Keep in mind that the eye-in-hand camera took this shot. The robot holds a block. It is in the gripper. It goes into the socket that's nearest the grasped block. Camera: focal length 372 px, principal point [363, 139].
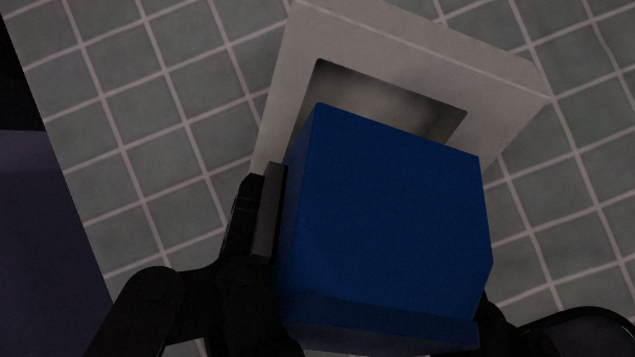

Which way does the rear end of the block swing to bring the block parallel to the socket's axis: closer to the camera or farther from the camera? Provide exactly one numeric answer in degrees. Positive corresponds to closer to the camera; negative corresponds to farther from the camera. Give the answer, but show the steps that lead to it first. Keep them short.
If it were straight, the block would be seen about 47° from end-on
It's seen about 60° from end-on
Its rear end leans 60 - 47 = 13° farther from the camera, so its leading end points closer to the camera
Final answer: 13

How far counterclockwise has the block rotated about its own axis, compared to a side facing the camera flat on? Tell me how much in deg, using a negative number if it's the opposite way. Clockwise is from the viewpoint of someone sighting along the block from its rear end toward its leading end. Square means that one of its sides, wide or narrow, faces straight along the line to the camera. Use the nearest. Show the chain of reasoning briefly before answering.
Across its leading end, its midline runs from [288, 149] to [431, 190]
Square to the camera, that would run from [286, 166] to [443, 176]
So it's rolled about 24° clockwise
Final answer: -24

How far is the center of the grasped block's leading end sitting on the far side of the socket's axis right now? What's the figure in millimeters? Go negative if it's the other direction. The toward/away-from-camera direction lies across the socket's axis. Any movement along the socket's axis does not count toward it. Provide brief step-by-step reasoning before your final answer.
Leading end at [365, 171], socket at [366, 141]
Gap along the axis ≈ 22.5 mm
Pushed straight in, it lands at [367, 133]
Its miss has a component of 7.7 px closer to the camera
Scale that way ≈ 1.68 px/mm
Offset = 7.7 / 1.68 = 4.6 mm
Final answer: -4.6

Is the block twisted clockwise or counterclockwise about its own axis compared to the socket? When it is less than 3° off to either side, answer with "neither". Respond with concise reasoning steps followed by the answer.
Across its leading end, its midline runs from [288, 149] to [431, 190]
Matched to the socket, that would run from [287, 152] to [435, 188]
So it's rolled about 5° clockwise
Final answer: Clockwise

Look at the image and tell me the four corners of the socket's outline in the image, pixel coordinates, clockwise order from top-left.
[317, 57], [469, 111], [401, 201], [280, 166]

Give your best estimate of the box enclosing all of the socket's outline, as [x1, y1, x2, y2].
[280, 57, 469, 201]

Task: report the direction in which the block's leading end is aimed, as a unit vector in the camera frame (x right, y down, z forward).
[0.06, -0.82, 0.57]

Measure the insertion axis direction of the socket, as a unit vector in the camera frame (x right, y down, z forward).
[0.06, -0.67, 0.74]

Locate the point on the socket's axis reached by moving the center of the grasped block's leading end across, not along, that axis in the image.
[363, 179]

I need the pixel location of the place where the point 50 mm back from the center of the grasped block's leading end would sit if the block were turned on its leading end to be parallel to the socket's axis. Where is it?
[355, 296]
